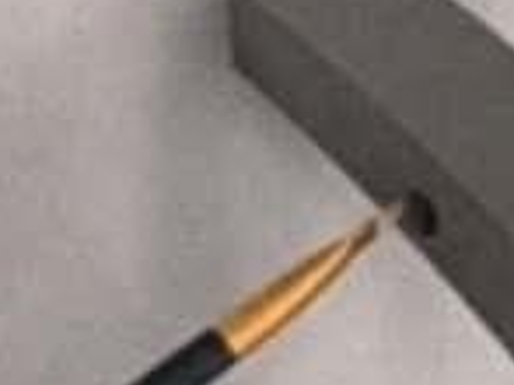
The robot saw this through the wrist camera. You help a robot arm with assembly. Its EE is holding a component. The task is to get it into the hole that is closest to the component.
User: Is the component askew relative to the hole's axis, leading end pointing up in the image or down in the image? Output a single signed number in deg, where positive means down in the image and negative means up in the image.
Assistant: -3.7

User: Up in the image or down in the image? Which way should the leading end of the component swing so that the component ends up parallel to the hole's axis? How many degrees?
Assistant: Down, 3.7°

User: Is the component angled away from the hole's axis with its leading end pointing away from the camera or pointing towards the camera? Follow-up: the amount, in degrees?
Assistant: Away, 0.1°

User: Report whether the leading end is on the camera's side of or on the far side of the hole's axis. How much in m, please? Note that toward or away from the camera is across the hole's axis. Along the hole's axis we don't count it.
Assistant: 0.000 m

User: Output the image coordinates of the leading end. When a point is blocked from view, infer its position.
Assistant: [404, 204]

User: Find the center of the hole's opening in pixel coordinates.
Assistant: [421, 214]

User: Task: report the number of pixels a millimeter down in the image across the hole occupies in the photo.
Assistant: 5.8

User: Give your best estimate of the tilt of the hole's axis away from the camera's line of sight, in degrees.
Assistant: 61.3°

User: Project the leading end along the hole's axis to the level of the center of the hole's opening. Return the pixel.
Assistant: [411, 199]

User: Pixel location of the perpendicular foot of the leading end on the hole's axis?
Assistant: [414, 218]
